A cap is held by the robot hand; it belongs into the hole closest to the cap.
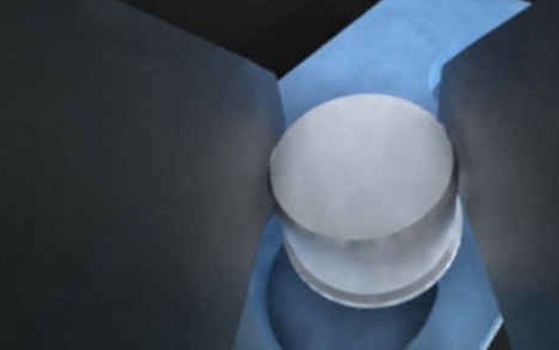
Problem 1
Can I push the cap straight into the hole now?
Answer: Not yet. Swing the cap's tail end 4 degrees nearer to the camera, pivoting on its leading end. Shift the cap 7 mm to the left and 5 mm nearer to the camera. Then guide it straight in.
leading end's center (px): (370, 215)
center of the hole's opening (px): (342, 260)
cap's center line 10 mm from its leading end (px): (365, 183)
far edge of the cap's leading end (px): (348, 151)
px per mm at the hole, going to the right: 5.6
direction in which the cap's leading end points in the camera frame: [0.13, 0.71, 0.69]
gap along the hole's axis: 4 mm
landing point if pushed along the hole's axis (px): (372, 224)
